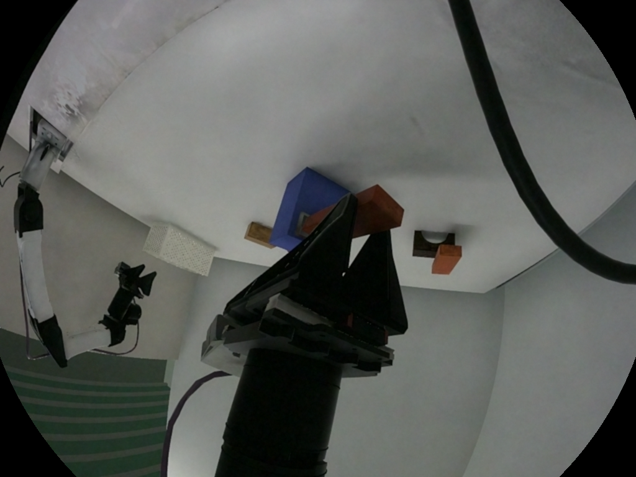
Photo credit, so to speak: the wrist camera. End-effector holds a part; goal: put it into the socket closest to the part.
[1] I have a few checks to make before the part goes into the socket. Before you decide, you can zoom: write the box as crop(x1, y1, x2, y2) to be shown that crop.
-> crop(250, 160, 420, 330)
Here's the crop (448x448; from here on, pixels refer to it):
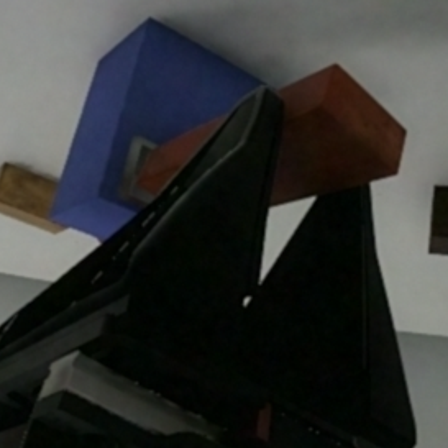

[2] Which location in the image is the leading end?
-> (174, 188)

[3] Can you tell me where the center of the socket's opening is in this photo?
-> (175, 186)

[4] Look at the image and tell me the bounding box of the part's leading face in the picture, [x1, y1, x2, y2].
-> [133, 149, 212, 227]

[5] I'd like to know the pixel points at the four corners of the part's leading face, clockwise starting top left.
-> (150, 149), (212, 193), (198, 227), (133, 184)

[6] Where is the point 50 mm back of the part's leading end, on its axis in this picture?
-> (267, 155)

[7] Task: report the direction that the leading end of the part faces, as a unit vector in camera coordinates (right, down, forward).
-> [-0.54, 0.17, 0.83]

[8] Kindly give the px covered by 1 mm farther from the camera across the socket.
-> 2.3

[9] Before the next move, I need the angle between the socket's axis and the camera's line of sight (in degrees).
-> 34°

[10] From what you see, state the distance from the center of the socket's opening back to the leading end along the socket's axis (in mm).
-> 5 mm

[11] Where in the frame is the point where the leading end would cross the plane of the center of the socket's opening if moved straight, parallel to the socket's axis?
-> (167, 191)

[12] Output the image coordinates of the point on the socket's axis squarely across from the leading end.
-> (182, 184)

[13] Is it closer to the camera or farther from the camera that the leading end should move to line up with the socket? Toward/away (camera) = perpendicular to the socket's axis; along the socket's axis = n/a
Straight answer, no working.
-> Farther

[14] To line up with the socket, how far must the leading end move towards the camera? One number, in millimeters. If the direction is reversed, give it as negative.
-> -4

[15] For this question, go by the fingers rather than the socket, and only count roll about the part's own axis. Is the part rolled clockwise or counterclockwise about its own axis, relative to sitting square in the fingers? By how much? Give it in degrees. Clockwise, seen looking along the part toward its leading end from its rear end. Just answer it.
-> Counterclockwise, 2°

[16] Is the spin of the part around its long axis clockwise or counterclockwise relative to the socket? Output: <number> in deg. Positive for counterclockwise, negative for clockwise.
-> -10

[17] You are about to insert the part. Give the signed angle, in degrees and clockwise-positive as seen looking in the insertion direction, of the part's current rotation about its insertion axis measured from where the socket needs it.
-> +10°

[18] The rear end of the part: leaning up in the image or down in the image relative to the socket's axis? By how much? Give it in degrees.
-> Down, 1°

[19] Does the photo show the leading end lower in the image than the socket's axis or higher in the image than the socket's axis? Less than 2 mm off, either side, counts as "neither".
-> neither

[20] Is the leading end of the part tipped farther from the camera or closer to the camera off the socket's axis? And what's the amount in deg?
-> 0°

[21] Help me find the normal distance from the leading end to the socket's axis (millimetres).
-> 4 mm
